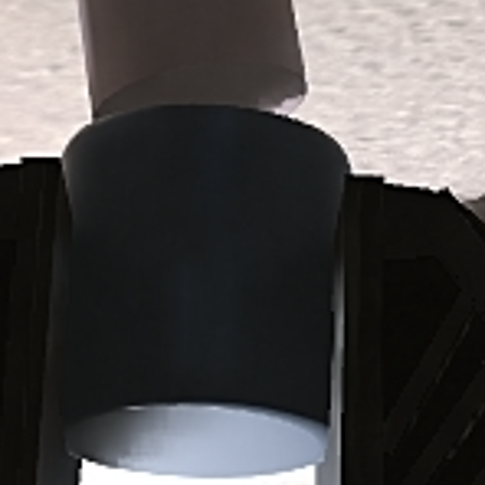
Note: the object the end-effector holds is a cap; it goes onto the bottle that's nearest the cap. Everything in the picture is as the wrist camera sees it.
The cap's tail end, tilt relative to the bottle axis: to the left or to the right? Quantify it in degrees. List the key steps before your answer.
Leading end at [207, 153]
10 mm back along its center line: [198, 342]
If it were straight, that would be at [238, 340]
The difference has a component of 40.1 px to the left
At about 20.11 px/mm, that's 40.1 / 20.11 = 2.0 mm
Its tail end leans asin(2.0 / 10) = 12° that way, so its leading end points to the right
Final answer: left, 12°
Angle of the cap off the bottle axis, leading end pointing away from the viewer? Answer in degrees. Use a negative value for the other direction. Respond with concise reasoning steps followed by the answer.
If it were straight, the cap would be seen about 69° from end-on
It's seen about 68° from end-on
Its tail end leans 69 - 68 = 1° toward the viewer, so its leading end points away from the viewer
Final answer: 1
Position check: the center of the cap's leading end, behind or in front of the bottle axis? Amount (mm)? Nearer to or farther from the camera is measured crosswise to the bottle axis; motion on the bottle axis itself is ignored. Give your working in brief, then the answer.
Leading end at [207, 153], bottle at [200, 107]
Gap along the axis ≈ 2.8 mm
Pushed straight on, it lands at [198, 103]
Its miss has a component of 4.1 px toward the viewer
Scale that way ≈ 7.28 px/mm
Offset = 4.1 / 7.28 = 0.6 mm
Final answer: in front, 0.6 mm
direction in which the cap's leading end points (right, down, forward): [0.03, -0.85, 0.53]
